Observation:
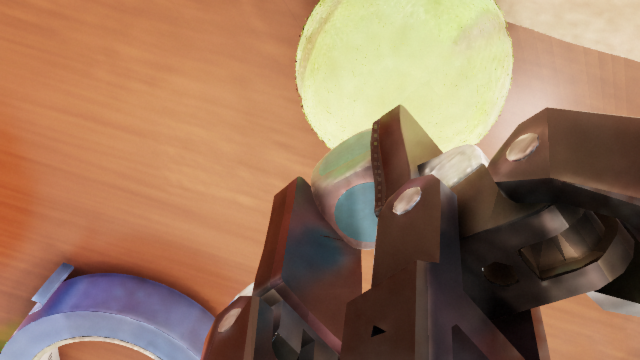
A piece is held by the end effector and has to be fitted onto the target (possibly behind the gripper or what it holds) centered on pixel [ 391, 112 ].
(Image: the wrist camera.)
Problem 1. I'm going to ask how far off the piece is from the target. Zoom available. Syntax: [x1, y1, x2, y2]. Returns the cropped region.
[250, 0, 510, 260]
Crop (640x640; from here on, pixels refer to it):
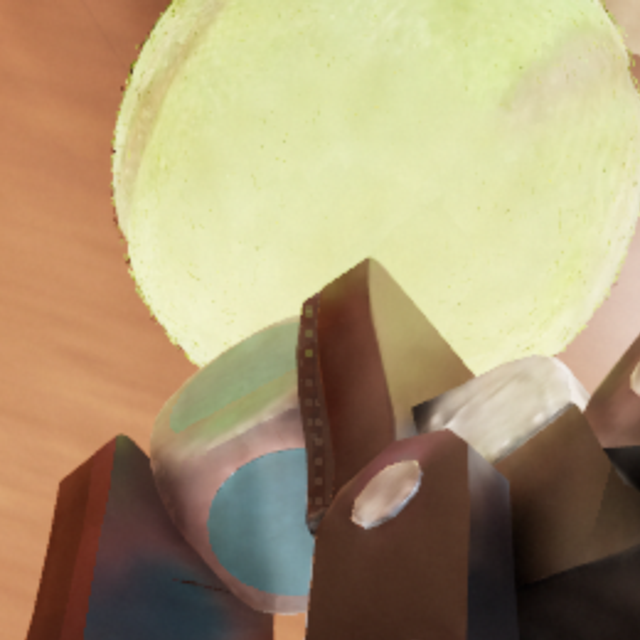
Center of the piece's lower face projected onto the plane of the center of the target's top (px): (338, 260)
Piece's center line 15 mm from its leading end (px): (300, 483)
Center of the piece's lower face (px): (305, 406)
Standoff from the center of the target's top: 31.6 mm
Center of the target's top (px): (349, 277)
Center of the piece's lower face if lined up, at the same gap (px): (318, 426)
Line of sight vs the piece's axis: 25.5 degrees
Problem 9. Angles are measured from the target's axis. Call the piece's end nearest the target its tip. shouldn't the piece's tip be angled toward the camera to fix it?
yes
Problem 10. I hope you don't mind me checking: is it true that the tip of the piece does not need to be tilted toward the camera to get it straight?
No
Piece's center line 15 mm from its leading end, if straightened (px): (286, 494)
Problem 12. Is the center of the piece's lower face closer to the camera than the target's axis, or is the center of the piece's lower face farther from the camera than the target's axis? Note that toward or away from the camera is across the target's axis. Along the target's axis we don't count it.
Closer
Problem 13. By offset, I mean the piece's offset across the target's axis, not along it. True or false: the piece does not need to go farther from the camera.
False
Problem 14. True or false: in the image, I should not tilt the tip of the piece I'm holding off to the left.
True
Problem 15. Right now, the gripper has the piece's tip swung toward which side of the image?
Left
